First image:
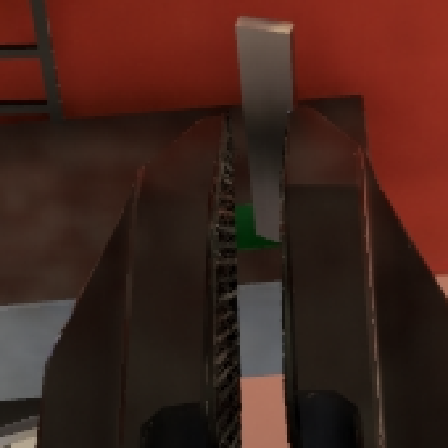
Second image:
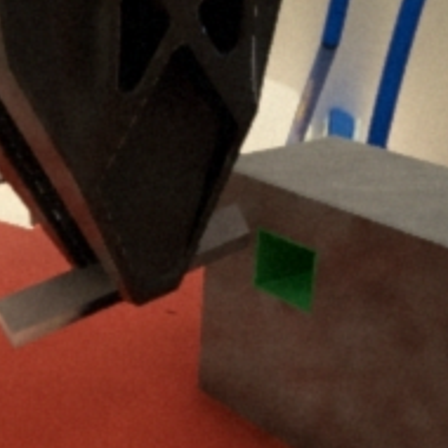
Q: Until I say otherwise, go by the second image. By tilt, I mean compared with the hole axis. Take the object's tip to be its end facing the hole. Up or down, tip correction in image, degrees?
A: Down 8°
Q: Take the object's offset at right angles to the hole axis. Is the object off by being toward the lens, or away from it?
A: Away from the lens, 2.0 mm.
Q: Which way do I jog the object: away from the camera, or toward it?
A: toward
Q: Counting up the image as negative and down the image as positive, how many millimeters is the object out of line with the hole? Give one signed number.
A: -5.9 mm
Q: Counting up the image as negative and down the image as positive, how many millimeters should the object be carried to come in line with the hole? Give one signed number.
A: +5.9 mm
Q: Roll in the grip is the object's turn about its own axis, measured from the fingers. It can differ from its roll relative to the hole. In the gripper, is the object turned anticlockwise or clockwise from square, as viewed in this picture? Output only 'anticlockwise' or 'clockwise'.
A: clockwise
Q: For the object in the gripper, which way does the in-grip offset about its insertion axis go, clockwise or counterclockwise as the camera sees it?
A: clockwise
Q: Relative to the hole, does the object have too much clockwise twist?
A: Yes.
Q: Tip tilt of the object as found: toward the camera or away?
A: As found, the tip is tilted 4° toward the camera.
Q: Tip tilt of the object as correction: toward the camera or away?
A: As correction, the tip should be tilted 4° away from the camera.
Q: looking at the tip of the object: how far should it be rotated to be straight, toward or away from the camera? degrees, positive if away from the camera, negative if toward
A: +4°
